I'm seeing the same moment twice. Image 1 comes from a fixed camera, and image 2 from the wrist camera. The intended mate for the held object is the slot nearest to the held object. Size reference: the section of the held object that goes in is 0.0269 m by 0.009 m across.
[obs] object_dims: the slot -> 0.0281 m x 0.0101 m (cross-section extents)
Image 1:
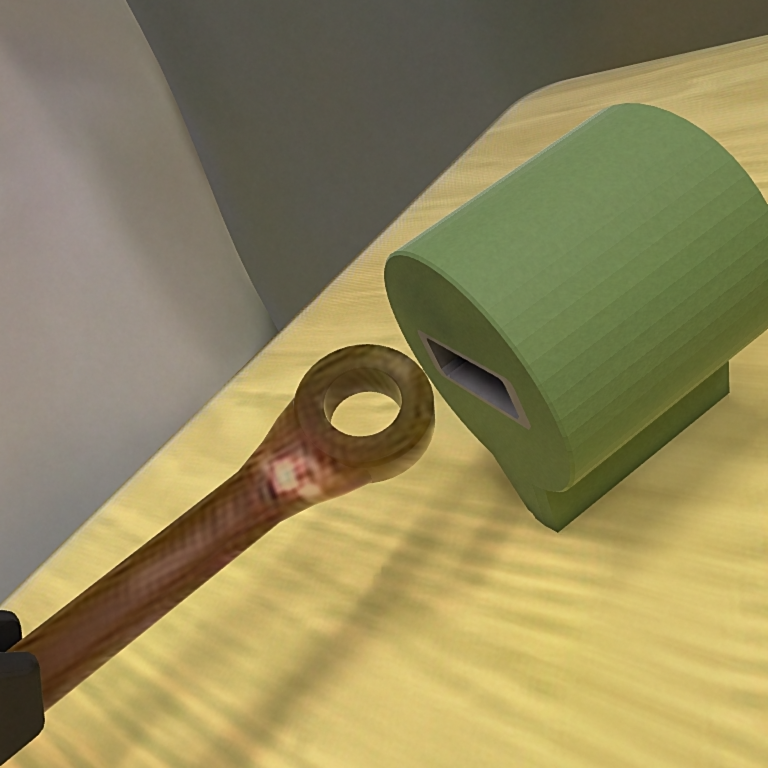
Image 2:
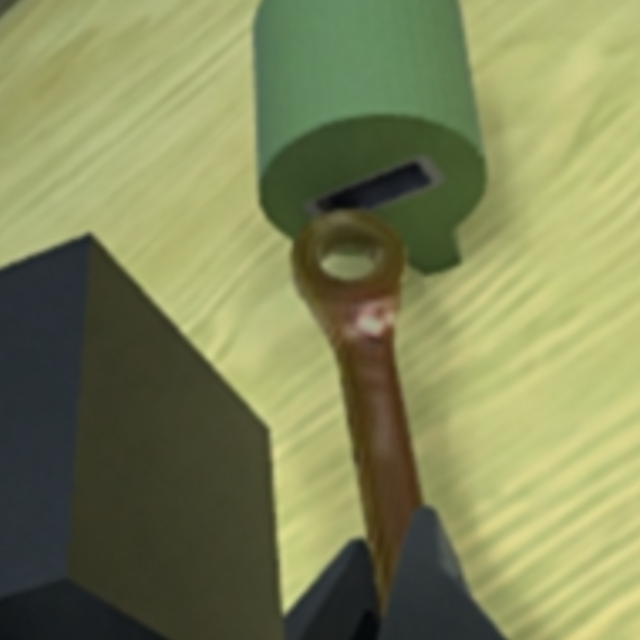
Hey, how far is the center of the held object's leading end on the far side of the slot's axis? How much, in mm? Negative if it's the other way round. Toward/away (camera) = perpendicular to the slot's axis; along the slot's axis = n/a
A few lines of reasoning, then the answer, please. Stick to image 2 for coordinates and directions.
Image 2: leading end at [340, 219], slot at [373, 192]
Image 1: leading end at [416, 371], slot at [470, 376]
Let g be the gap along the axis, d the offset away from image 2's camera, and s the offset to the right in image 2
s ≈ -8.5 mm
In image 2 it looks 5.6 mm out along the axis: 0.8 g + 0.61 d + 0.01 s = 5.6
In image 1 it looks -7.1 mm across the axis (down is positive): 0.5 d + 0.87 s = -7.1
Solving: g = 6.7 mm, d = 0.6 mm
=> +0.6
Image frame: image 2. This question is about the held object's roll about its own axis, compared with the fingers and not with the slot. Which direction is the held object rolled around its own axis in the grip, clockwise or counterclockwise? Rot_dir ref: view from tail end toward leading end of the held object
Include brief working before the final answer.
Across its leading end, its midline runs from [314, 222] to [365, 217]
Square in the fingers, that would run from [316, 228] to [363, 211]
So it's rolled about 23° clockwise
=> Clockwise
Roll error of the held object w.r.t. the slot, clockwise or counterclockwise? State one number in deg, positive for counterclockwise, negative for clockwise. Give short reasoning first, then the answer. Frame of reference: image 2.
Across its leading end, its midline runs from [314, 222] to [365, 217]
Matched to the slot, that would run from [318, 230] to [362, 209]
So it's rolled about 31° clockwise
=> -31
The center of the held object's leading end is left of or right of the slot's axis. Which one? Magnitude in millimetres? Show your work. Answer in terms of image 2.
Leading end at [340, 219], slot at [373, 192]
Gap along the axis ≈ 6.8 mm
Pushed straight in, it lands at [338, 197]
Its miss has a component of 34.9 px left
Scale that way ≈ 4.1 px/mm
Offset = 34.9 / 4.1 = 8.5 mm
=> 8.5 mm left
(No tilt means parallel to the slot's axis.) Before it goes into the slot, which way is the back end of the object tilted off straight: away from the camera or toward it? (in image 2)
The back end is tilted 3° toward the camera.
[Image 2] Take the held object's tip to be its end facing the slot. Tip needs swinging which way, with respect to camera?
Toward the camera.
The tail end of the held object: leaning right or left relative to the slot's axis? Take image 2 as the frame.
Right
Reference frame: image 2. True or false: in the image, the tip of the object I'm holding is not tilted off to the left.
False
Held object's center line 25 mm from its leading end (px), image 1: [318, 449]
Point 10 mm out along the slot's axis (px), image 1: [429, 406]
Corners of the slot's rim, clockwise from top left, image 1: [424, 336], [502, 379], [521, 422], [443, 373]
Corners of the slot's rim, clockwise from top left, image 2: [313, 202], [416, 160], [433, 183], [333, 222]
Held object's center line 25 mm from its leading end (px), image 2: [355, 304]
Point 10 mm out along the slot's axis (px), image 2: [376, 226]
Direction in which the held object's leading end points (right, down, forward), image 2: [-0.15, -0.86, 0.49]
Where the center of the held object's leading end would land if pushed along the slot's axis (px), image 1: [443, 352]
